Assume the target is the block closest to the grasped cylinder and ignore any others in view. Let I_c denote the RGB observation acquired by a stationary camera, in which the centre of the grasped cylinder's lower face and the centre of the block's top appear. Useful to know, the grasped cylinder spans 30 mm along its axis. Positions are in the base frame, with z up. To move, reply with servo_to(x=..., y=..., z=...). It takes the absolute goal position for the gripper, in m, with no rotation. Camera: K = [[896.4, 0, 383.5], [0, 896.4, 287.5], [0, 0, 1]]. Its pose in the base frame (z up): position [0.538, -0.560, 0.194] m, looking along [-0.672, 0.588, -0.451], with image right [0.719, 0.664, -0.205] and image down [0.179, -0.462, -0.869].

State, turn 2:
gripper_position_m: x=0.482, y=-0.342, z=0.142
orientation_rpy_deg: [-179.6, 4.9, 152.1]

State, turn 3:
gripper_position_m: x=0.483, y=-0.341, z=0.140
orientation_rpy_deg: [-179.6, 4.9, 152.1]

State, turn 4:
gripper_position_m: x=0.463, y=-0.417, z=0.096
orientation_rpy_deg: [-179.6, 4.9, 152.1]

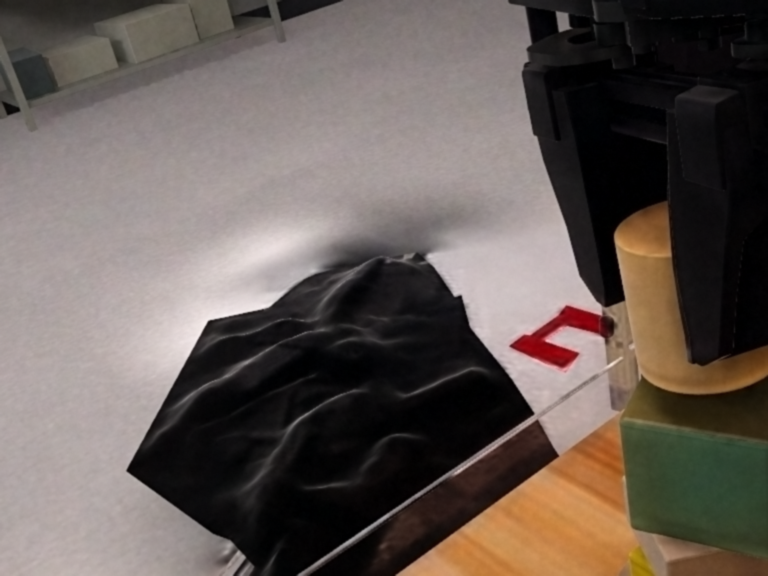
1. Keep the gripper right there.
servo_to(x=0.463, y=-0.417, z=0.096)
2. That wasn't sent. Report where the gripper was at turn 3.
x=0.483, y=-0.341, z=0.140
